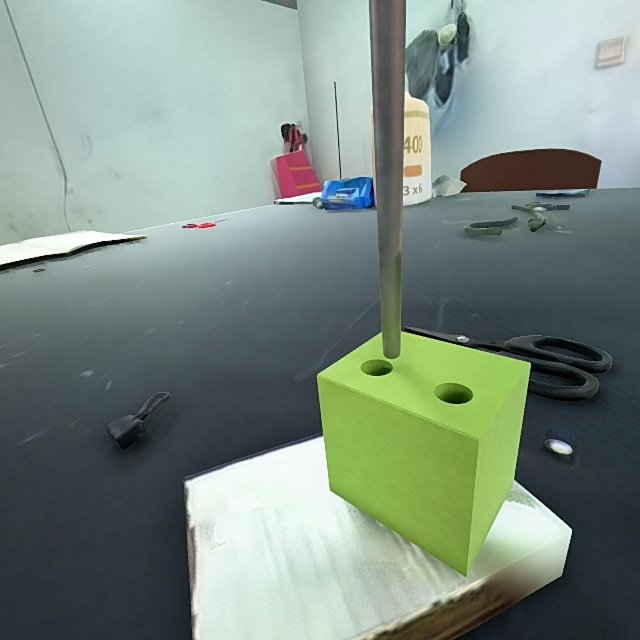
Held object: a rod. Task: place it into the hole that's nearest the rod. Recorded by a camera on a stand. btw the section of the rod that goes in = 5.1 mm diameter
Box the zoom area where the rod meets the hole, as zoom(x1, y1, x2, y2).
zoom(310, 270, 440, 400)
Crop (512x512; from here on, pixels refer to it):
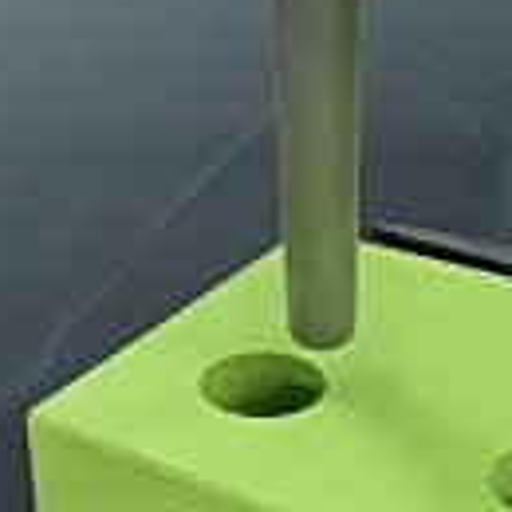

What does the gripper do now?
Swing the rod's top 24° away from the camera, pivoting on its bottom. Move the rod 4.3 mm left and 3.1 mm toward the camera. Then guide it straight in.
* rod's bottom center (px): (321, 324)
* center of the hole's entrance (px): (262, 383)
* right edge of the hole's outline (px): (328, 383)
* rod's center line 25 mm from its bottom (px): (319, 67)
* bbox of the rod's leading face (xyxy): [286, 297, 356, 352]
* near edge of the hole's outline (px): (262, 418)
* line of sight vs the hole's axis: 59°
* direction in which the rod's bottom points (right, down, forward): [0.15, 0.68, 0.72]
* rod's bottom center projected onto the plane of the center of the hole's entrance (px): (322, 361)
